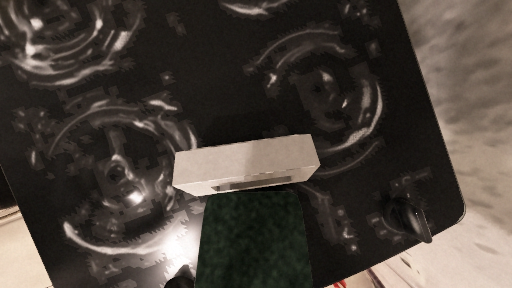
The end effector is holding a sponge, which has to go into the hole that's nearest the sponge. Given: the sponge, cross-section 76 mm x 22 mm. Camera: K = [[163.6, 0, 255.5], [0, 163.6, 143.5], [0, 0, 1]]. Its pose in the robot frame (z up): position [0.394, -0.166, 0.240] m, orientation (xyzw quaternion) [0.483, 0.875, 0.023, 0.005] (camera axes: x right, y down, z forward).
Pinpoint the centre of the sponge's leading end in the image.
(252, 193)

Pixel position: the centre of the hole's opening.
(253, 183)

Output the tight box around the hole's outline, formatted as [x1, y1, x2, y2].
[209, 174, 295, 191]

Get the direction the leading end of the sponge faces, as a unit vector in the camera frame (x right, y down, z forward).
[-0.02, -0.88, 0.48]

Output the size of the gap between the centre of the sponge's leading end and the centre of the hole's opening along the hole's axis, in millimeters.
11.0 mm

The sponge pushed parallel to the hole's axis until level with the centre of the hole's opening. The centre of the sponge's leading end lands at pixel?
(251, 181)

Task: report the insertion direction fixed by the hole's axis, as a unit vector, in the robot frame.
[-0.66, -0.56, -0.50]

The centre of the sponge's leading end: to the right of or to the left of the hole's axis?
left

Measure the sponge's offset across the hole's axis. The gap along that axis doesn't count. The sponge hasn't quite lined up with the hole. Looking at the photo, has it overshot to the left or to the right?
It has overshot to the left.

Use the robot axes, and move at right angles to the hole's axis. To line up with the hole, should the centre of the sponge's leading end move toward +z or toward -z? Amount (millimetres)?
Unclear from this view: probably between 20.0 mm -z and 1.0 mm -z. A closer look or another angle would help.

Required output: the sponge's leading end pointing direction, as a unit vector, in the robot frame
[-0.71, -0.47, -0.52]

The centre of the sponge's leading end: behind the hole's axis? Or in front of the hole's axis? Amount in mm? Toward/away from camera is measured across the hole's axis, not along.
Can't tell exactly from this view: probably between 22.0 mm in front and 6.0 mm in front. A closer look or another angle would help.

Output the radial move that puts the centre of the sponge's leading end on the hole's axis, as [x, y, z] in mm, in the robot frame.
[3.5, 4.6, -9.8]

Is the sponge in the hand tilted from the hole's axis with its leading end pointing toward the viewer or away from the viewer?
away

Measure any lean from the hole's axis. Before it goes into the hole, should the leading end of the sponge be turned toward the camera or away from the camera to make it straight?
toward
